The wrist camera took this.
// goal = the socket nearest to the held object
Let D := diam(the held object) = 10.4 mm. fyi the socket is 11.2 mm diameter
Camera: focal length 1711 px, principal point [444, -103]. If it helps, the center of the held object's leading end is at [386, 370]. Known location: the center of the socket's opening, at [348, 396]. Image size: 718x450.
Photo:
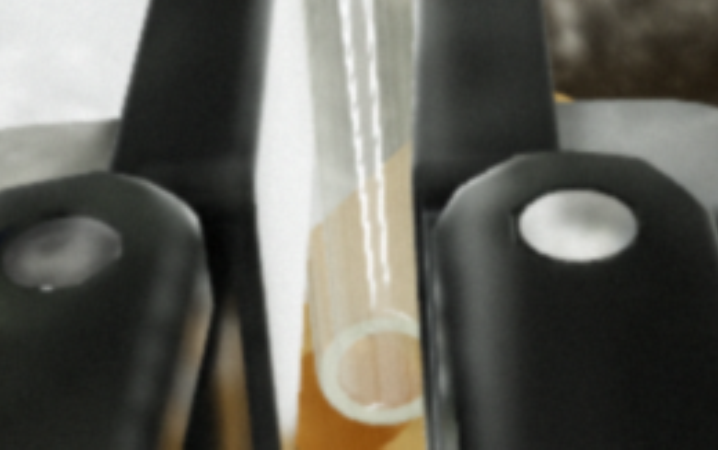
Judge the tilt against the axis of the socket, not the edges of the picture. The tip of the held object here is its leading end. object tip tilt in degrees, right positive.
-4.8
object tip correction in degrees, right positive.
4.8
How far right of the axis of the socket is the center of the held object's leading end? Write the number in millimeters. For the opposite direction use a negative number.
3
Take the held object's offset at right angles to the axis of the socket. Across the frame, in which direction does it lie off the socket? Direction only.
right
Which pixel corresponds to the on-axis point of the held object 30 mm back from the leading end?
[361, 66]
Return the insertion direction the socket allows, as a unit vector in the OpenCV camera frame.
[0.12, 0.81, 0.57]
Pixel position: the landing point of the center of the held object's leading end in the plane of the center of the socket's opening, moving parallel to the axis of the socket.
[390, 390]
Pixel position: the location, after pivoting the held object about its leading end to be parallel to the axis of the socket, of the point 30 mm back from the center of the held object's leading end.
[323, 70]
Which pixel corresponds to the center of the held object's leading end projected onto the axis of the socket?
[343, 376]
